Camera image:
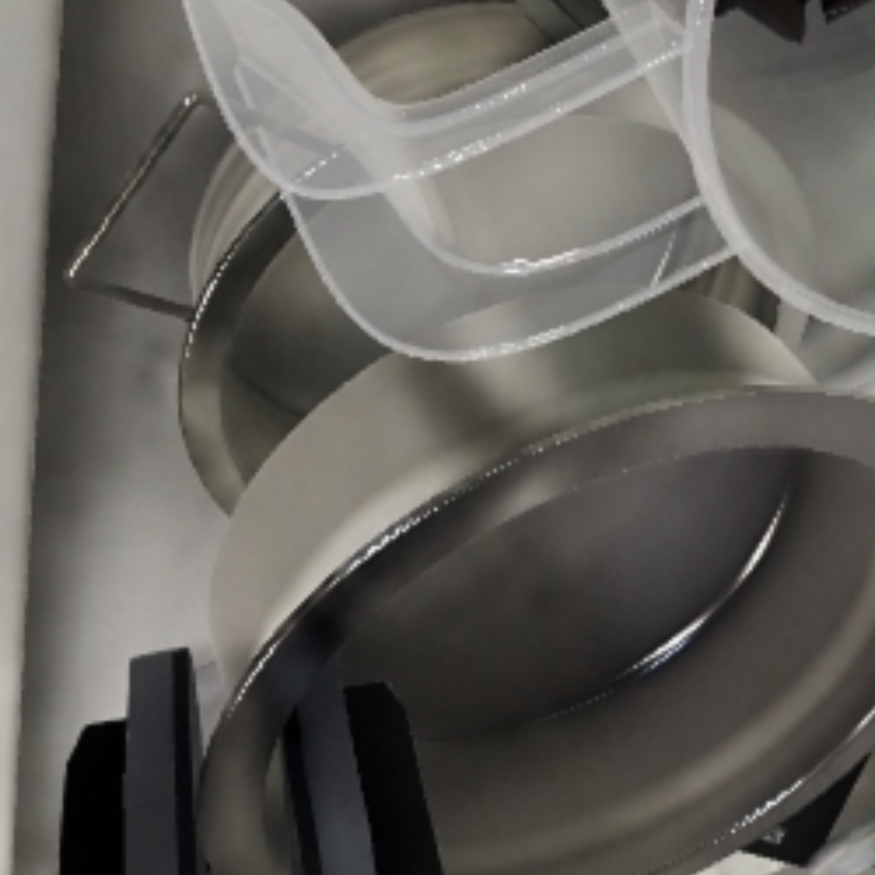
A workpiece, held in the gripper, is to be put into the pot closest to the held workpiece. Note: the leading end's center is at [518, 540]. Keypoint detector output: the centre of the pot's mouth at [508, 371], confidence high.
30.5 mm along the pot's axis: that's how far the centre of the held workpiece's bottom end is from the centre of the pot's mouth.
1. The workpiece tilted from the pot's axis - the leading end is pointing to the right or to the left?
Left
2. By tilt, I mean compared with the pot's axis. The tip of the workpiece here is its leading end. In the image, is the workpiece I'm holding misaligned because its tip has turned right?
No
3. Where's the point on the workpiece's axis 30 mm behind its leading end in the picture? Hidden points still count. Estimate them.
[615, 720]
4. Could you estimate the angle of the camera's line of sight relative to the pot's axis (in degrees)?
46 deg
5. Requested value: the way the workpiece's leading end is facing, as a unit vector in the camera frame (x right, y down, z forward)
[-0.31, -0.63, 0.72]
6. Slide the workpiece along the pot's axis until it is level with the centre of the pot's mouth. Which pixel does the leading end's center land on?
[456, 389]
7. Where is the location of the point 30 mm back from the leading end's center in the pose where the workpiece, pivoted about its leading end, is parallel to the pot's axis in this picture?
[596, 730]
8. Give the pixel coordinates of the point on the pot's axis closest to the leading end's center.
[576, 520]
